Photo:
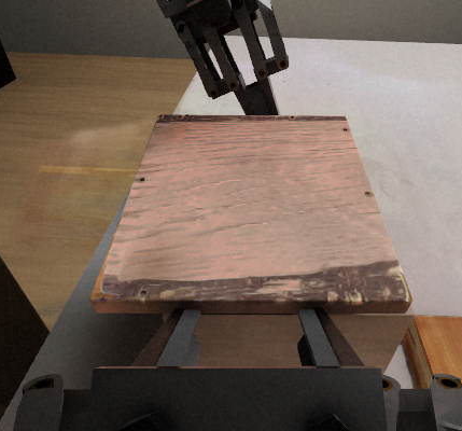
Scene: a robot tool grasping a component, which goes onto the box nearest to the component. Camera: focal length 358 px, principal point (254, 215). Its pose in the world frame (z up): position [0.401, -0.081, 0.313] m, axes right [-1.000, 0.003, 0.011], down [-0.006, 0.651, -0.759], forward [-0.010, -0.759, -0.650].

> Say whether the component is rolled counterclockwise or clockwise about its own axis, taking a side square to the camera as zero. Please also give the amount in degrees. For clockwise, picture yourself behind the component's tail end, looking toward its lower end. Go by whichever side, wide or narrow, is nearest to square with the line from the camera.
0°
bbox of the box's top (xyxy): [160, 159, 416, 315]
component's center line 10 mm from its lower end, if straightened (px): (252, 184)
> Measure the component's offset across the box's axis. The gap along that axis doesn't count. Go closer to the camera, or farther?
Farther.
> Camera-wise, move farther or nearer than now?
Farther
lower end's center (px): (251, 197)
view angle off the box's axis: 49°
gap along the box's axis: 37.6 mm
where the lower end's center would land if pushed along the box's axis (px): (251, 239)
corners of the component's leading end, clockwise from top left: (160, 127), (343, 128), (406, 314), (96, 314)
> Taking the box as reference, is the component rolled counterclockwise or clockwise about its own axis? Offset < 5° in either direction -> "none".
none
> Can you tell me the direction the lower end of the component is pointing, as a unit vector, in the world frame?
[0.00, -0.07, -1.00]
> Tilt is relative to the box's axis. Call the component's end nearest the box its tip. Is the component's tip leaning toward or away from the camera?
It's leaning away from the camera.
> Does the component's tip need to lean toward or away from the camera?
It needs to lean toward the camera.
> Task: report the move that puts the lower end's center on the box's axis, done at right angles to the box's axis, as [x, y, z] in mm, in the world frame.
[-21.9, -21.6, 0.0]
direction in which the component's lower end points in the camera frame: [-0.01, 0.71, 0.70]
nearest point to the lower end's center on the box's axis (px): (283, 178)
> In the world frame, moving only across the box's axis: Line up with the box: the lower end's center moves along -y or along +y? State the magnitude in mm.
-y, 21.6 mm
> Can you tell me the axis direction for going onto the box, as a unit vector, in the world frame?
[0.00, 0.00, -1.00]
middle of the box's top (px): (280, 219)
